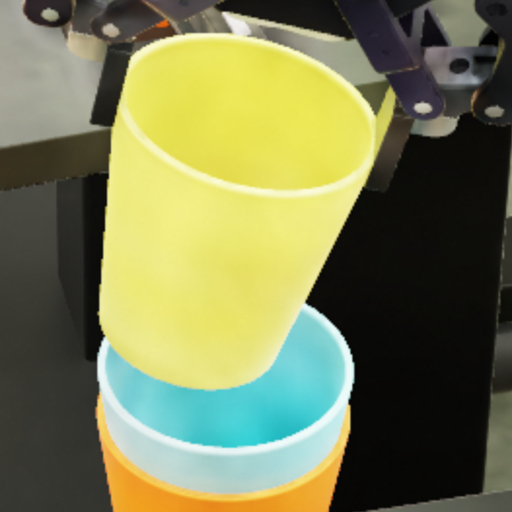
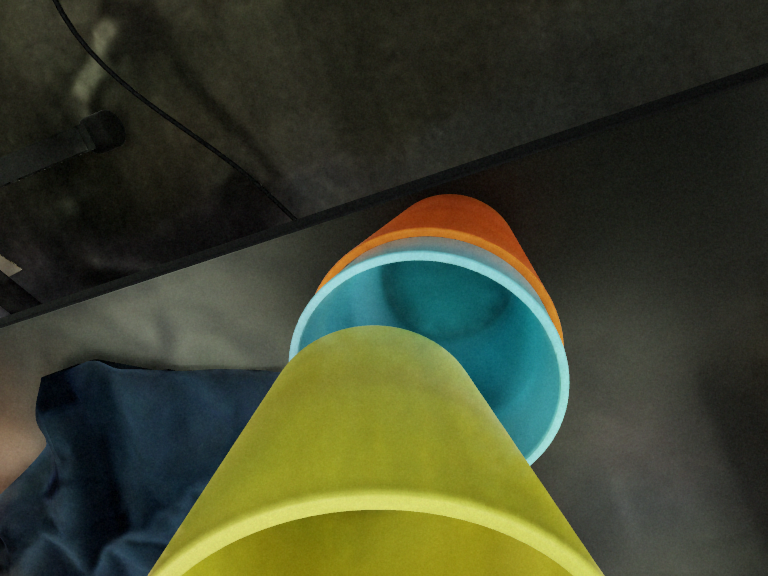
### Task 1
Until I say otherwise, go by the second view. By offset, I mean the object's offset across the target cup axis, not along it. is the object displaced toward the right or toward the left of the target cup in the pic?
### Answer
toward the left
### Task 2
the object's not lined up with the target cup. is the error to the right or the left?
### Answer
to the left
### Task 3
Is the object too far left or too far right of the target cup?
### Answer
left
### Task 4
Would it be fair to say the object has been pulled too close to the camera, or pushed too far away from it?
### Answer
pushed
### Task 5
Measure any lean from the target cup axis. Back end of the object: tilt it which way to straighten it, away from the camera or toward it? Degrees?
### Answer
Away from the camera, 6°
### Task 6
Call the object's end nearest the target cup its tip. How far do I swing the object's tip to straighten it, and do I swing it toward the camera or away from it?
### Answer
6°, toward the camera
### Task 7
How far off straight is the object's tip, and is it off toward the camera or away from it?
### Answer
6°, away from the camera
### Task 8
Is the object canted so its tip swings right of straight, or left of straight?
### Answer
Left
